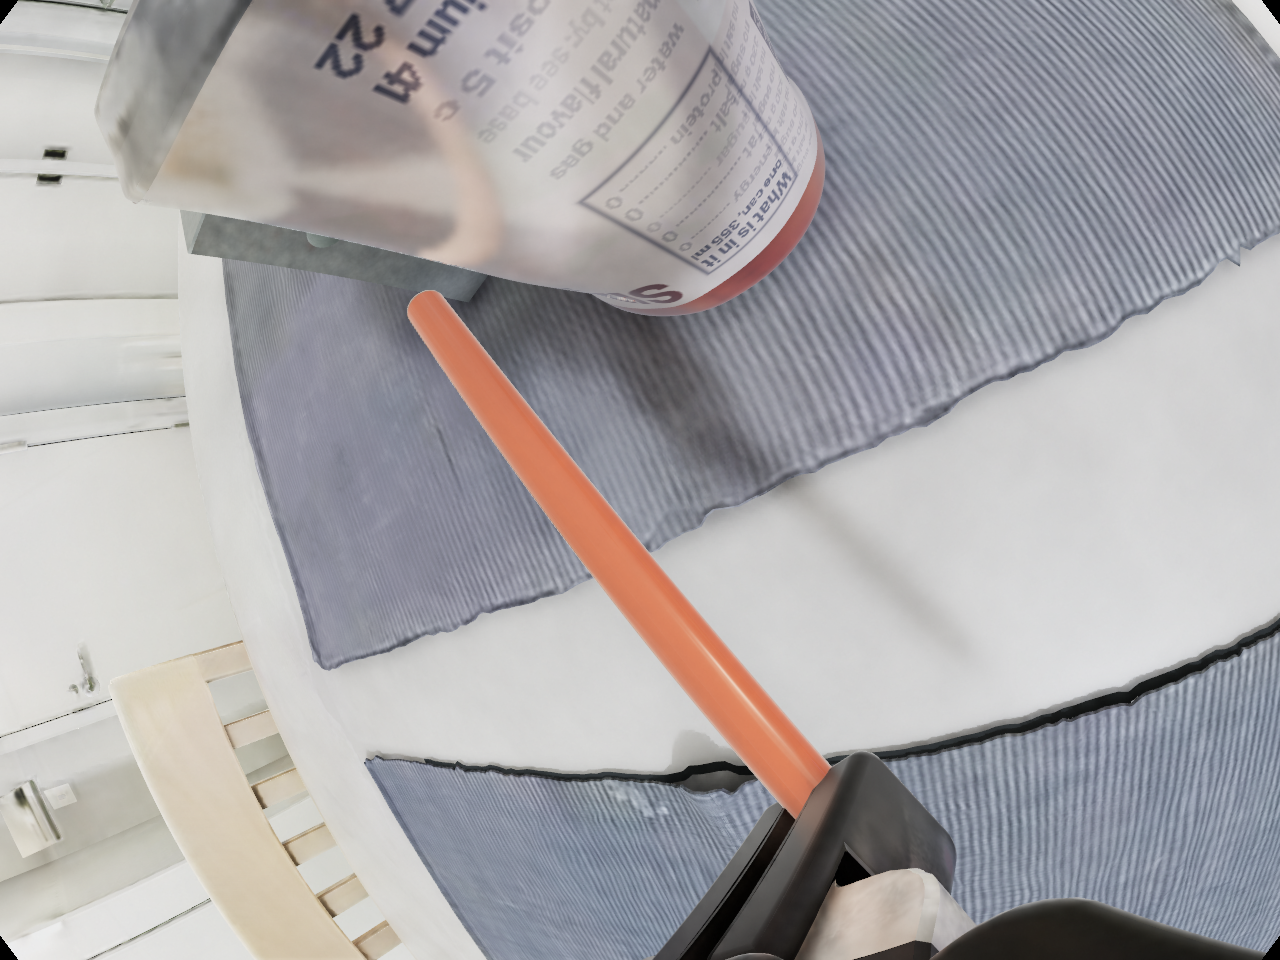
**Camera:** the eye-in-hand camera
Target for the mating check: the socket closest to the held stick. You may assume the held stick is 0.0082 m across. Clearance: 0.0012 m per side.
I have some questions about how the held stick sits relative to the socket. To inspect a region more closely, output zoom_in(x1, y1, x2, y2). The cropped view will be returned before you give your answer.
zoom_in(260, 110, 590, 440)
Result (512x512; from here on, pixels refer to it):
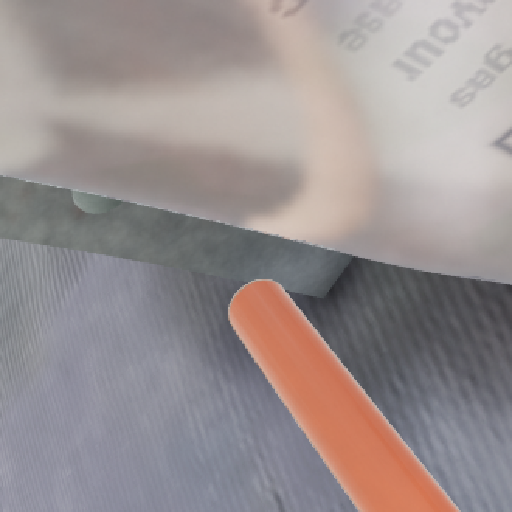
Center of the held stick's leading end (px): [256, 305]
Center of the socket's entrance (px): [104, 184]
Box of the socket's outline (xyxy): [72, 153, 136, 213]
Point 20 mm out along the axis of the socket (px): [147, 257]
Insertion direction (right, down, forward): [-0.62, -0.76, 0.21]
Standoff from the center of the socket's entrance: 35.5 mm
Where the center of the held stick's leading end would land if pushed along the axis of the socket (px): [161, 169]
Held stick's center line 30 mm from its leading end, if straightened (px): [375, 469]
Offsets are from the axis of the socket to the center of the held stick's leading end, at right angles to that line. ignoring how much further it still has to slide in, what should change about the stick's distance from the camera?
make it closer
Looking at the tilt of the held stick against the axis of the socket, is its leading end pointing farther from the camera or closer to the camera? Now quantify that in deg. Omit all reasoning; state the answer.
Farther, 9.5°
